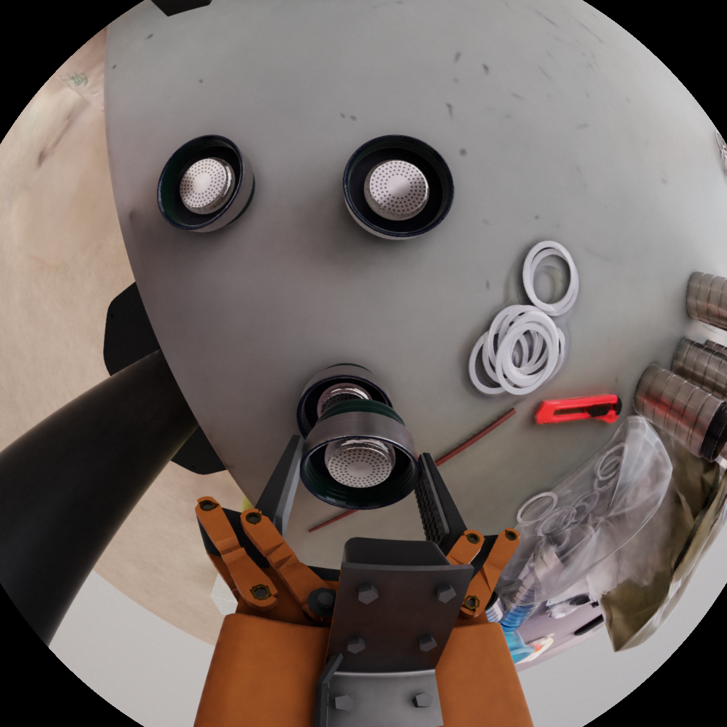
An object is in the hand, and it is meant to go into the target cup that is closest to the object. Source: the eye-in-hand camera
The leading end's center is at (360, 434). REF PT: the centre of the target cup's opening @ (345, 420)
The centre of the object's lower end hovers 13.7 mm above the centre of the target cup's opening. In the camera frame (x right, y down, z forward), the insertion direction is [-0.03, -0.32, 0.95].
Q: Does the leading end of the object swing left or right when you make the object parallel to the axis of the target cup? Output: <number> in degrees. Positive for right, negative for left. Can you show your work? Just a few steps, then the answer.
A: Leading end at (360, 434)
30 mm back along its center line: (359, 469)
If it were straight, that would be at (361, 462)
The difference has a component of 2.0 px left
At about 1.75 px/mm, that's 2.0 / 1.75 = 1.1 mm
Its rear end leans asin(1.1 / 30) = 2° that way, so its leading end points right
Final answer: -2
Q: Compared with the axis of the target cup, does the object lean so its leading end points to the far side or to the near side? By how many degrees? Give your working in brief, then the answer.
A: If it were straight, the object would be seen about 33° from end-on
It's seen about 43° from end-on
Its rear end leans 43 - 33 = 10° to the far side, so its leading end points to the near side
Final answer: 10 deg to the near side
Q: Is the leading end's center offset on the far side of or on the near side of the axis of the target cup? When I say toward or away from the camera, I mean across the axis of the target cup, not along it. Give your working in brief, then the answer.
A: Leading end at (360, 434), target cup at (345, 420)
Gap along the axis ≈ 13.7 mm
Pushed straight in, it lands at (360, 423)
Its miss has a component of 3.2 px to the far side
Scale that way ≈ 1.24 px/mm
Offset = 3.2 / 1.24 = 2.6 mm
Final answer: far side
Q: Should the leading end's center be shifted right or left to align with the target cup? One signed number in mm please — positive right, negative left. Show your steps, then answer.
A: Leading end at (360, 434), target cup at (345, 420)
Gap along the axis ≈ 13.7 mm
Pushed straight in, it lands at (360, 423)
Its miss has a component of 15.0 px right
Scale that way ≈ 1.44 px/mm
Offset = 15.0 / 1.44 = 10.4 mm
Final answer: -10.4
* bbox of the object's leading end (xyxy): [315, 398, 406, 463]
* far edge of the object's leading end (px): (360, 463)
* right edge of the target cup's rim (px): (392, 420)
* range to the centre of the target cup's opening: 20.3 cm
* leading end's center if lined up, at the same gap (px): (344, 431)
